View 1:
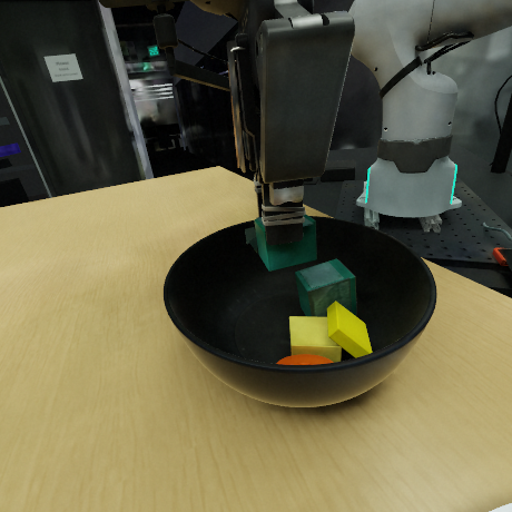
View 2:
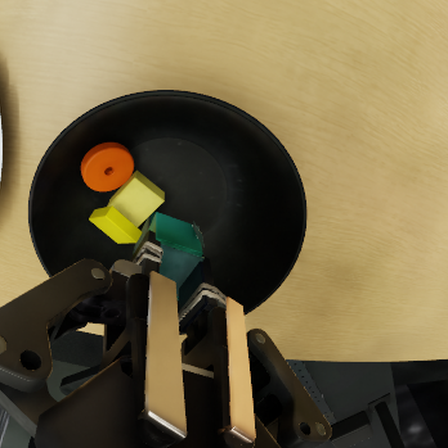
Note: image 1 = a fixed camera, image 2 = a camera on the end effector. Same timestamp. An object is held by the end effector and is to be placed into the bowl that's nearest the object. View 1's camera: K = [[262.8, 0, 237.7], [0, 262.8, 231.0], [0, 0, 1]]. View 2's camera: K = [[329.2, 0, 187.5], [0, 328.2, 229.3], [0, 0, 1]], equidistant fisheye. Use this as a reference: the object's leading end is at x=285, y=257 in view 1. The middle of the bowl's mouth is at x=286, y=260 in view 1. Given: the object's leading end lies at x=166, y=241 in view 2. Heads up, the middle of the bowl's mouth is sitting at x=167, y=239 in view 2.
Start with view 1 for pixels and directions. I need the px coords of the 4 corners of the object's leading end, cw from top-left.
x=257, y=255, x=301, y=244, x=317, y=260, x=267, y=272
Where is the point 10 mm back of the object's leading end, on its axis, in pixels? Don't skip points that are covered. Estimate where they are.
x=284, y=244
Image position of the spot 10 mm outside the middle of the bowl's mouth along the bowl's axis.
x=285, y=248
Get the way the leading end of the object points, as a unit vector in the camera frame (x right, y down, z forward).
[0.15, 0.91, 0.38]
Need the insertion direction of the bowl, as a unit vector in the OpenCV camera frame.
[0.12, 0.90, 0.41]
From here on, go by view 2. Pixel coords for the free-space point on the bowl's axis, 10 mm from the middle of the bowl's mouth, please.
x=166, y=249
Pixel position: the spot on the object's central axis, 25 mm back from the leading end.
x=168, y=267
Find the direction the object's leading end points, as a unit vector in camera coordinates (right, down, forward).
[-0.08, -0.50, 0.86]
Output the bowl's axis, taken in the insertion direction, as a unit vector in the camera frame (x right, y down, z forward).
[-0.04, -0.51, 0.86]
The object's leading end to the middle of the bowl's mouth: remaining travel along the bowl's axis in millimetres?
3.0 mm
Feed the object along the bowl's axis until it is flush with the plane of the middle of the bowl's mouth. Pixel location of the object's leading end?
x=166, y=238
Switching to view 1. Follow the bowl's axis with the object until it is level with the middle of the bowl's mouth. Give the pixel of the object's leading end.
x=286, y=261
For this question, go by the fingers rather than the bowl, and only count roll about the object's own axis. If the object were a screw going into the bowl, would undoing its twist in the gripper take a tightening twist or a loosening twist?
It would take a tightening twist of 7 degrees.
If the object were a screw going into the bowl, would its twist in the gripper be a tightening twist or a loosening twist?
It would be a loosening twist of 7 degrees.
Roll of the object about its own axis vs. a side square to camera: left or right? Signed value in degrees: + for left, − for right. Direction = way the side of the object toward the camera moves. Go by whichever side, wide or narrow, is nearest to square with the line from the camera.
-18
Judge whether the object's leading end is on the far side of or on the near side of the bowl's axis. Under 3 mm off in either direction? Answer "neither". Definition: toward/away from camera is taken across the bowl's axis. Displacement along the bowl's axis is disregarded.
neither
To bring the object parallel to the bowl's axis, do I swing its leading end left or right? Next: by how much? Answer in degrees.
Left, 2°
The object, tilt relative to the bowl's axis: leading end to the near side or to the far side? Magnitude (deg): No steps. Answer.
Near side, 1°
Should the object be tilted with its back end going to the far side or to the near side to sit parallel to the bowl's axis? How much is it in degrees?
Near side, 1°
